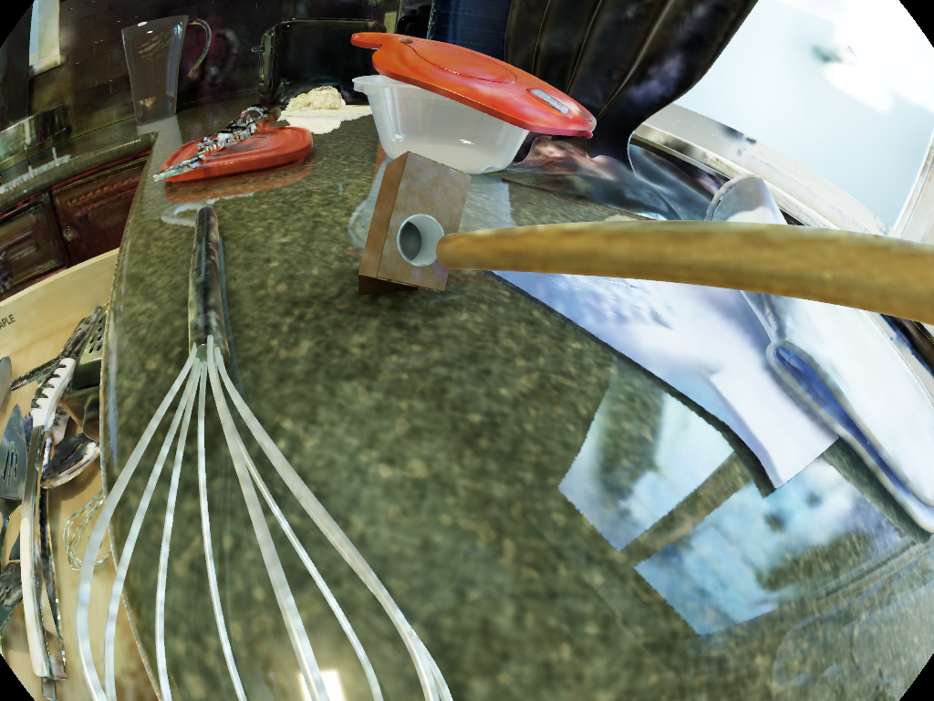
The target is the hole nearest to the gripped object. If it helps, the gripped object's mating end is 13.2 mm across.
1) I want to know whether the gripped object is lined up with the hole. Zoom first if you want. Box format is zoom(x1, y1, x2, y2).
zoom(390, 160, 580, 350)
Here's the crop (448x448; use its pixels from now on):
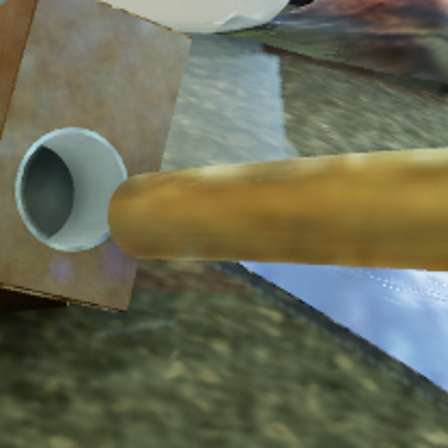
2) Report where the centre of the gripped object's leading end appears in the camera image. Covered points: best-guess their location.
(140, 216)
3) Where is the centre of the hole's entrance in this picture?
(73, 189)
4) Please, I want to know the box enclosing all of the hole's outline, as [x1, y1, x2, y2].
[20, 132, 124, 246]
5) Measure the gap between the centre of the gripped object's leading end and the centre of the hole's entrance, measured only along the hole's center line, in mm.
11.2 mm
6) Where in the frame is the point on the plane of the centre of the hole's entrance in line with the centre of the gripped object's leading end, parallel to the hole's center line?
(107, 216)
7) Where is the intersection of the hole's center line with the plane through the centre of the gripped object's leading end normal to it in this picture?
(104, 186)
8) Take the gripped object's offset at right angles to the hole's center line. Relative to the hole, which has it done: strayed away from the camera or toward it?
away
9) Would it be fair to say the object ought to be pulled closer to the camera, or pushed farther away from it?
pulled
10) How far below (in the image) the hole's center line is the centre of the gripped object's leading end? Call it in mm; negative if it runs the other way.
4.8
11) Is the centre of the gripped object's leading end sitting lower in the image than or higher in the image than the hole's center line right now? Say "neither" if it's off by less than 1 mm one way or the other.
lower
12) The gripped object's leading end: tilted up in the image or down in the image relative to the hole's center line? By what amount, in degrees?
down, 1°
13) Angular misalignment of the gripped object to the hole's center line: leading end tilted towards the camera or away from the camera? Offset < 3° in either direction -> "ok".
ok
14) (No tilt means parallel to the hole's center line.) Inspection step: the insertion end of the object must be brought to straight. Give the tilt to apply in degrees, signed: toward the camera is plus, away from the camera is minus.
-2°
